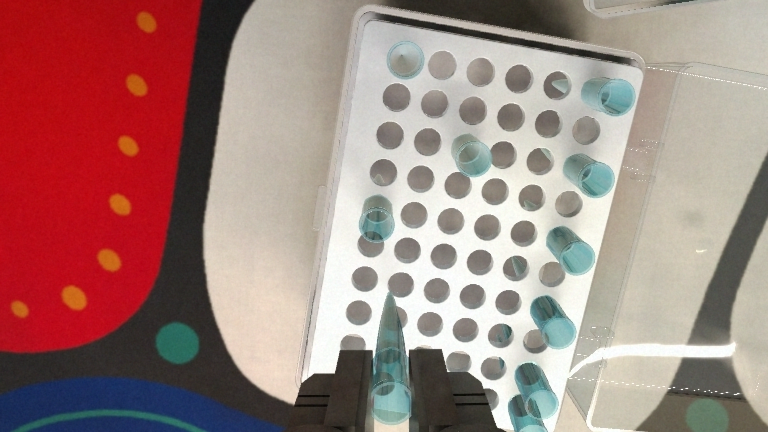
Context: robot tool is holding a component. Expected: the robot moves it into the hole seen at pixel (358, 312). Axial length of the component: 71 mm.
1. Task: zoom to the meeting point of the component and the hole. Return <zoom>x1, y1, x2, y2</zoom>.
<zoom>300, 180, 460, 340</zoom>
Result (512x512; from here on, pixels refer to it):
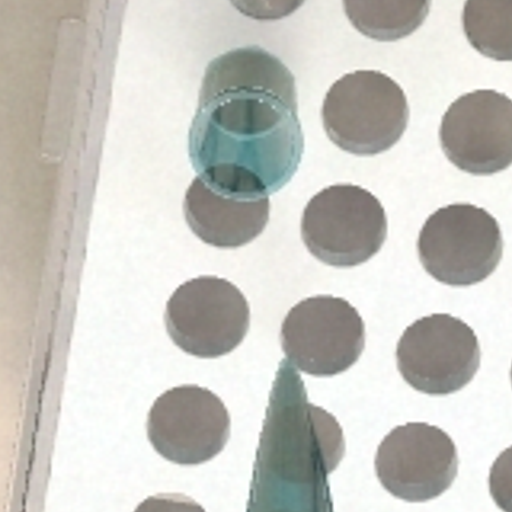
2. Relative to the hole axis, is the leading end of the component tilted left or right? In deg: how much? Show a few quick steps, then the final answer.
Leading end at [288, 364]
30 mm back along its center line: [289, 480]
If it were straight, that would be at [292, 496]
The difference has a component of 3.3 px left
At about 12.92 px/mm, that's 3.3 / 12.92 = 0.3 mm
Its tail end leans asin(0.3 / 30) = 1° that way, so its leading end points right
So: right, 1°
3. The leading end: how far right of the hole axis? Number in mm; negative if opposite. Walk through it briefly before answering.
Leading end at [288, 364], hole at [188, 424]
Gap along the axis ≈ 1.8 mm
Pushed straight in, it lands at [287, 357]
Its miss has a component of 97.7 px right
Scale that way ≈ 11.02 px/mm
Offset = 97.7 / 11.02 = 8.9 mm
So: 8.9
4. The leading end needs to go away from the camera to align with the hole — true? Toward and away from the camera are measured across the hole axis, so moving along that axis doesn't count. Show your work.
Leading end at [288, 364], hole at [188, 424]
Gap along the axis ≈ 1.8 mm
Pushed straight in, it lands at [287, 357]
Its miss has a component of 69.6 px toward the camera
Scale that way ≈ 10.4 px/mm
Offset = 69.6 / 10.4 = 6.7 mm
So: yes
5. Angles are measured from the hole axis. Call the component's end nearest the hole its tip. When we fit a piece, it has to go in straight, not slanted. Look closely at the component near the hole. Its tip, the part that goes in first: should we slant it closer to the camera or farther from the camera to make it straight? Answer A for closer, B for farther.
A
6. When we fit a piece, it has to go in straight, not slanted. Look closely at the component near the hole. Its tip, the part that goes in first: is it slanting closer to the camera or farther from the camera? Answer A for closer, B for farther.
B
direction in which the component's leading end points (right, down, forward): [0.00, -0.20, 0.98]
